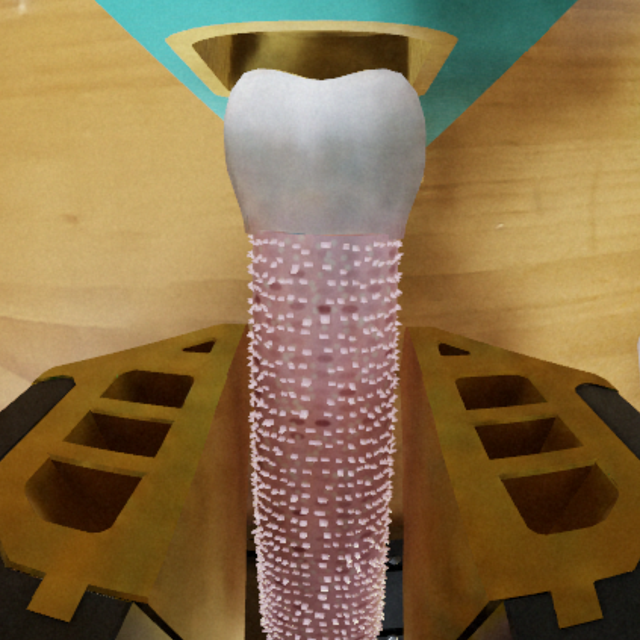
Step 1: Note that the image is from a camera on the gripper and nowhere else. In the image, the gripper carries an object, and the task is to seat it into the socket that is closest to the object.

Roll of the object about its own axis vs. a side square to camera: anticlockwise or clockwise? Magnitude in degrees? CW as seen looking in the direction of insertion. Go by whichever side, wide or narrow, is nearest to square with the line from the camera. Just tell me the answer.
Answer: 6° anticlockwise
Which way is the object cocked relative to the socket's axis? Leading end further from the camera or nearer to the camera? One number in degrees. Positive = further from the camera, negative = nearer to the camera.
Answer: -5
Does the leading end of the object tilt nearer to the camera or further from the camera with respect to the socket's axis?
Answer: Nearer
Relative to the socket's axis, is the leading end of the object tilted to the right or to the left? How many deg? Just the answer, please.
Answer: 1° right
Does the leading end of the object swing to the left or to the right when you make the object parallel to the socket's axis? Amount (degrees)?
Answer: 1° left
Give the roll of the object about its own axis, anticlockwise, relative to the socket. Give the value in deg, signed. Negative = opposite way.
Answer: 4
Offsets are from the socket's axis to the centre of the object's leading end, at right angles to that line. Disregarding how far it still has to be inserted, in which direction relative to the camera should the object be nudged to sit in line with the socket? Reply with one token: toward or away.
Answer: toward
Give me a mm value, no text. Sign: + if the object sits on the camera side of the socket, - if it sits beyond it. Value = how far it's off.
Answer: -2.8
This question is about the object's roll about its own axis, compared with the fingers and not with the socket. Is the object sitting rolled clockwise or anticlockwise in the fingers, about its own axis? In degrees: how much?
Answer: 5° anticlockwise
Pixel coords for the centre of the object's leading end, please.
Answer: (331, 85)
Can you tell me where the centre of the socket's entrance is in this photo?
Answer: (314, 70)
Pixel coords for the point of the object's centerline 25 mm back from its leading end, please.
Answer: (328, 241)
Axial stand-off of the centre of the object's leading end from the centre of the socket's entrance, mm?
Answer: 1.6 mm
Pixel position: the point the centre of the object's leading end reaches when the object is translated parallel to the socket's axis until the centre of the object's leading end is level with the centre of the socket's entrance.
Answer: (331, 76)
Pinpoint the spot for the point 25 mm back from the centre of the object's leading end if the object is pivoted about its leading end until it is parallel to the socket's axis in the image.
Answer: (330, 242)
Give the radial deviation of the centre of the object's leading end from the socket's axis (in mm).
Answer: 3.8
